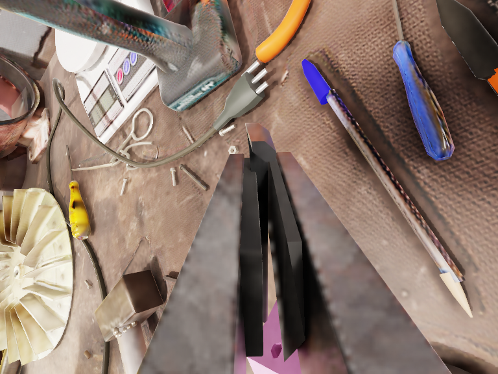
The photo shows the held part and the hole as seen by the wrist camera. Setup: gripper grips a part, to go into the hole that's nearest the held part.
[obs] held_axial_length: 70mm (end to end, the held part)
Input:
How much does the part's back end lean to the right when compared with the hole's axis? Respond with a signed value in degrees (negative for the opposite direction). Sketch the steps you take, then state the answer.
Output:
Leading end at (265, 320)
50 mm back along its center line: (259, 196)
If it were straight, that would be at (225, 202)
The difference has a component of 33.3 px to the right
At about 3.96 px/mm, that's 33.3 / 3.96 = 8.4 mm
Its back end leans asin(8.4 / 50) = 10° that way, so its leading end points to the left
Answer: 10
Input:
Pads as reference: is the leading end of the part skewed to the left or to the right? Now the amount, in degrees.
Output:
2 degrees right
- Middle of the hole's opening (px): (276, 350)
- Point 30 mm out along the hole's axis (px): (259, 299)
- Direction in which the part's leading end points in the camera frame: [0.06, 0.88, 0.47]
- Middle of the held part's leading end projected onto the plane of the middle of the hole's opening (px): (275, 348)
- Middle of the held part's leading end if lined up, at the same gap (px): (266, 322)
